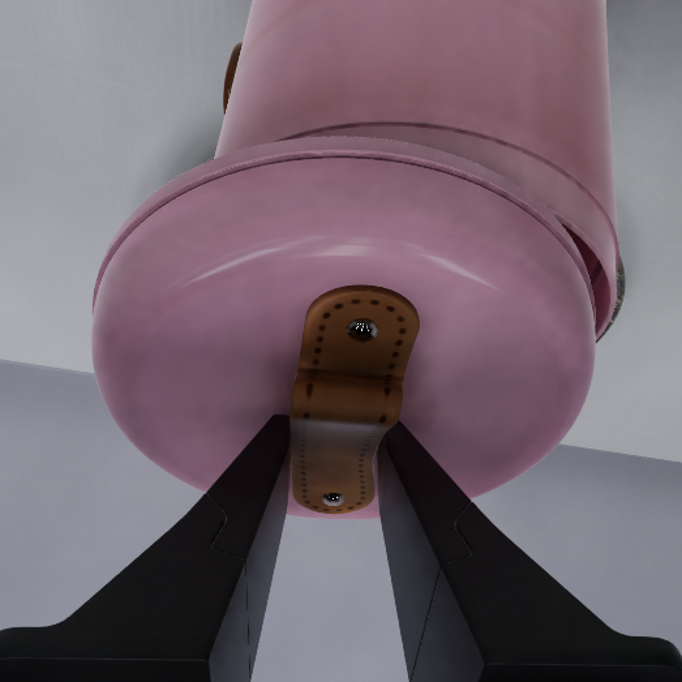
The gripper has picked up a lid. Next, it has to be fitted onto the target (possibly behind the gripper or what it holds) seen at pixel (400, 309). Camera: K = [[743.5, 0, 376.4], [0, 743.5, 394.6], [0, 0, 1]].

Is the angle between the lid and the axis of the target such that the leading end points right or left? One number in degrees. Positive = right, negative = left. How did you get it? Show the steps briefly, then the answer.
Leading end at (347, 342)
30 mm back along its center line: (345, 451)
If it were straight, that would be at (331, 463)
The difference has a component of 13.0 px right
At about 4.65 px/mm, that's 13.0 / 4.65 = 2.8 mm
Its tail end leans asin(2.8 / 30) = 5° that way, so its leading end points left
Answer: -5
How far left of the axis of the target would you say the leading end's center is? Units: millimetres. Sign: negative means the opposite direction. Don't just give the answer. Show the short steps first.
Leading end at (347, 342), target at (400, 309)
Gap along the axis ≈ 14.7 mm
Pushed straight on, it lands at (353, 288)
Its miss has a component of 49.2 px left
Scale that way ≈ 4.04 px/mm
Offset = 49.2 / 4.04 = 12.2 mm
Answer: 12.2
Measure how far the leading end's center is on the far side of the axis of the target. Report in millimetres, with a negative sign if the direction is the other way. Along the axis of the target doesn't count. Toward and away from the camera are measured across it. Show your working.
Leading end at (347, 342), target at (400, 309)
Gap along the axis ≈ 14.7 mm
Pushed straight on, it lands at (353, 288)
Its miss has a component of 15.4 px towards the camera
Scale that way ≈ 2.08 px/mm
Offset = 15.4 / 2.08 = 7.4 mm
Answer: -7.4
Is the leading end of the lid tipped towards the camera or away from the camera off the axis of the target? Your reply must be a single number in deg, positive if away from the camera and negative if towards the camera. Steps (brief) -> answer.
If it were straight, the lid would be seen about 63° from end-on
It's seen about 50° from end-on
Its tail end leans 63 - 50 = 13° towards the camera, so its leading end points away from the camera
Answer: 13
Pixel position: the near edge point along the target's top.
(424, 170)
